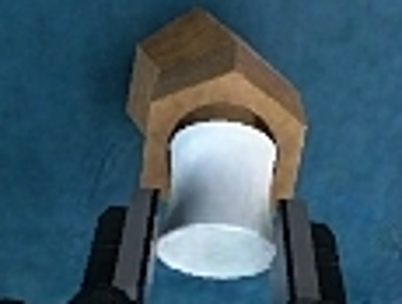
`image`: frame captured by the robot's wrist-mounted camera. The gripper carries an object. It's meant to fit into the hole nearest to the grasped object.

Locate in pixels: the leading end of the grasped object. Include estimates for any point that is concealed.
x=223, y=151
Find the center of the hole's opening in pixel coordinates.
x=221, y=156
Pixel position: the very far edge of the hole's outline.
x=219, y=206
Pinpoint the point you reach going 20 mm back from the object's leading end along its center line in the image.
x=218, y=217
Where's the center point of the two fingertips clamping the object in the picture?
x=215, y=237
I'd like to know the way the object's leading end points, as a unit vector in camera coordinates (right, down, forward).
[0.05, -0.88, 0.48]
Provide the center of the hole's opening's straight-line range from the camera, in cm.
22.0 cm
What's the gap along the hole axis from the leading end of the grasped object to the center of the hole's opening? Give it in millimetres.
Can't tell exactly from this far: about 0 to 12 mm. A closer look would help.
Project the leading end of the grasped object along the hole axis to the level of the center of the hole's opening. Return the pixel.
x=223, y=139
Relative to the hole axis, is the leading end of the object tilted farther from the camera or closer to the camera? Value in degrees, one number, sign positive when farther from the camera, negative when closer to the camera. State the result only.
-37
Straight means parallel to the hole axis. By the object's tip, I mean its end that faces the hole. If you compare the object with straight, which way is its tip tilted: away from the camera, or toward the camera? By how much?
Toward the camera, 37 degrees
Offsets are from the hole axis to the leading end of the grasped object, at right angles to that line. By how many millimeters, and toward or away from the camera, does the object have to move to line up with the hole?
5.2 mm away from the camera.
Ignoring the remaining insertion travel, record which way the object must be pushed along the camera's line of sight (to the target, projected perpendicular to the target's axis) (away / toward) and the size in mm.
Away, 5.2 mm
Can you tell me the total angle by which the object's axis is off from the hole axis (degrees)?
37
